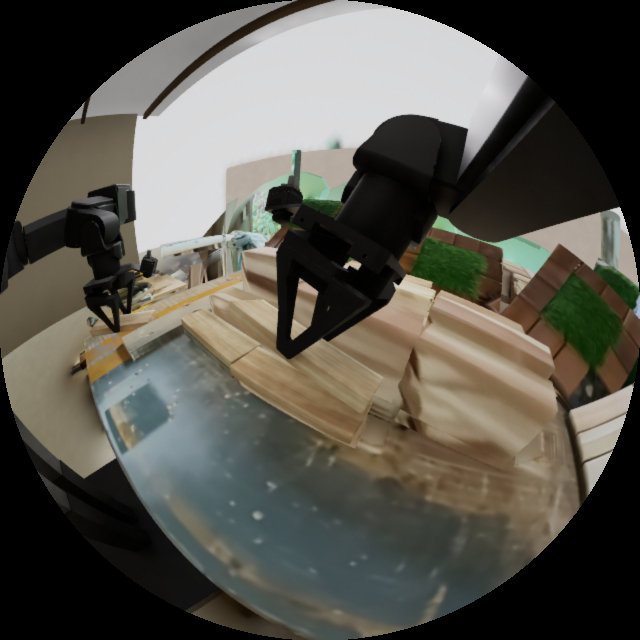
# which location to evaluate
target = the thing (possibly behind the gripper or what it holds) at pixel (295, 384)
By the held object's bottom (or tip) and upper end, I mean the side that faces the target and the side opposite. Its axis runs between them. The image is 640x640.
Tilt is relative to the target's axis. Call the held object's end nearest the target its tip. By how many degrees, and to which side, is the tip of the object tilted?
21° to the left
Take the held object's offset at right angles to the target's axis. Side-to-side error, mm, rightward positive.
2 mm
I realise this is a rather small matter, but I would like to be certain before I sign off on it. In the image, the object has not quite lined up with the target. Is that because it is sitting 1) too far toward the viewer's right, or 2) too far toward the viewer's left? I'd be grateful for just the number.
1
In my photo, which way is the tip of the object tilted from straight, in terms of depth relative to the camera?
Toward the camera
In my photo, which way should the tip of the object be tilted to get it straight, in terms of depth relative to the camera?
Away from the camera
